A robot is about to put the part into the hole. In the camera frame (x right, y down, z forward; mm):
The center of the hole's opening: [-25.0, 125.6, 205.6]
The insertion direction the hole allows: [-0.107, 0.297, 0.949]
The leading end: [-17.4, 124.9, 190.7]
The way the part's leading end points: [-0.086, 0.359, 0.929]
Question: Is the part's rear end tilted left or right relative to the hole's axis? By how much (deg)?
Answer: 1.2° left

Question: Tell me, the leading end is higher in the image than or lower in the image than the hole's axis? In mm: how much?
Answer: 4 mm lower

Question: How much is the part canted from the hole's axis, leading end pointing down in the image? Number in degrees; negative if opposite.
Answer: 3.7

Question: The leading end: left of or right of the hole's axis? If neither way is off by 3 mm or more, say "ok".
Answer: Right
